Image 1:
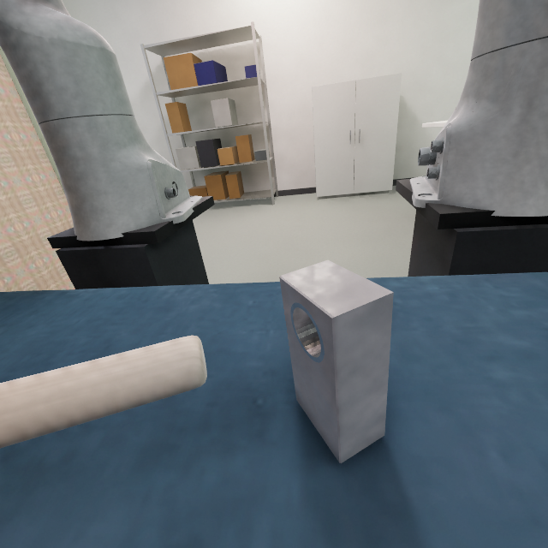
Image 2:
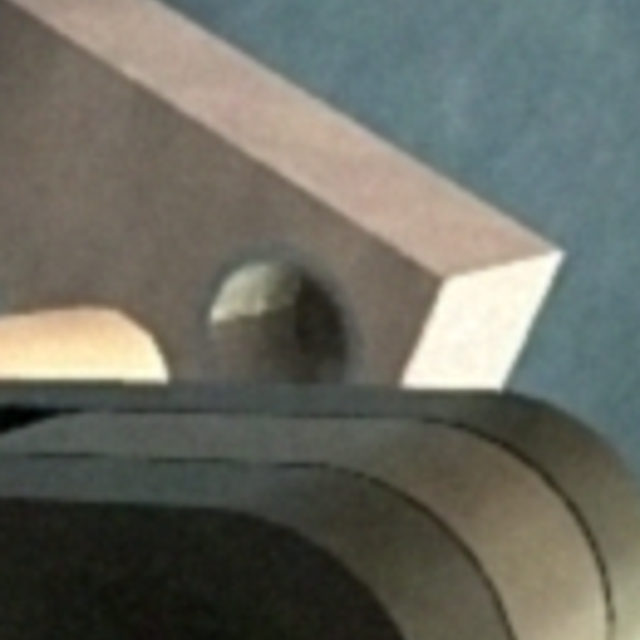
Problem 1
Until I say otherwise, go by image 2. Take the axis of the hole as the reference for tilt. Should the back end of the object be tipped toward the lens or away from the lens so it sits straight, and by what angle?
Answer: Away from the lens, 8°

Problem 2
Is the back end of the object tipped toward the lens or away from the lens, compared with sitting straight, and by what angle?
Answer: Toward the lens, 8°

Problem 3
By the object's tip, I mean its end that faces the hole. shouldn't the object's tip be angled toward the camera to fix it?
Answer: yes

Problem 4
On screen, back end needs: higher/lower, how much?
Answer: Lower, 4°

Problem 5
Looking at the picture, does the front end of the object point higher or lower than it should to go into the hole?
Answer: lower

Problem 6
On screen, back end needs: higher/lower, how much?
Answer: Lower, 4°

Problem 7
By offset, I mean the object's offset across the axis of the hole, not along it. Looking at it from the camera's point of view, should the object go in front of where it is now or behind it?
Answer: behind
